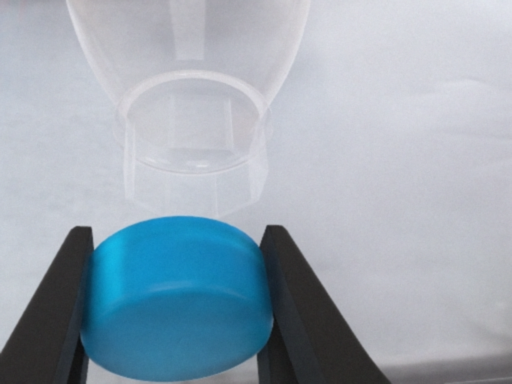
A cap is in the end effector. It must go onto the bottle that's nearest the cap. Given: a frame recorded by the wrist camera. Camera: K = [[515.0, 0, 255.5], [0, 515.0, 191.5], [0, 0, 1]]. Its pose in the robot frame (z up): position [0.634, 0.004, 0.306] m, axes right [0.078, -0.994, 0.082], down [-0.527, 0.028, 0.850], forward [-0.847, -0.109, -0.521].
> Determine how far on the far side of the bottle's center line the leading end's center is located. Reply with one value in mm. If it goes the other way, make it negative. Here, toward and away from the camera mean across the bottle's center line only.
11
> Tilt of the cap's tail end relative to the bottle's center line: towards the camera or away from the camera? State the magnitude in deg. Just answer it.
13° towards
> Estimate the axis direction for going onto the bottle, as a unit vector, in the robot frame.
[0.00, 0.00, -1.00]
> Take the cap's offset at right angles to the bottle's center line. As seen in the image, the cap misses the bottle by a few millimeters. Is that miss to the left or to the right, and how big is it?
To the left, 4 mm
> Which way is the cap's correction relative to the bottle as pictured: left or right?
Right
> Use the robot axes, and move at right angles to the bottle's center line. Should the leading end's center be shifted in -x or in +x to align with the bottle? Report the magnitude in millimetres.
11 mm +x
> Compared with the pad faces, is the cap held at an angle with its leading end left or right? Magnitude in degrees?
1° left
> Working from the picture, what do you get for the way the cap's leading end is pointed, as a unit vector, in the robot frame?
[-0.22, 0.05, -0.97]
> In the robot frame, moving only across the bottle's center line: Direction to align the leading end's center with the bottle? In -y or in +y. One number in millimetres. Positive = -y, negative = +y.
4
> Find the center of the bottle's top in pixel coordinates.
(195, 185)
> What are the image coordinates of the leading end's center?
(177, 273)
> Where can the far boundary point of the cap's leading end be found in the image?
(179, 319)
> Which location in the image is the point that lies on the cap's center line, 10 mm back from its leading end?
(179, 320)
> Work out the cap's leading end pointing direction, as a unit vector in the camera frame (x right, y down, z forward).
[-0.14, -0.71, 0.69]
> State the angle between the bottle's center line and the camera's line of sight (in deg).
57
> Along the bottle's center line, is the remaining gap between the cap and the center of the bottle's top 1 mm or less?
no
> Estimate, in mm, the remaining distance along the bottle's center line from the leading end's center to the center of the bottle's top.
13 mm
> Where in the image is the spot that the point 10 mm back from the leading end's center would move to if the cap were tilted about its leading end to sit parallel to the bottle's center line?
(177, 325)
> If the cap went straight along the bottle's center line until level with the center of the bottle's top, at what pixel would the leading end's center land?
(177, 214)
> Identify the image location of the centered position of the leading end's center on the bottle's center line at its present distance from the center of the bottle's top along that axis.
(197, 247)
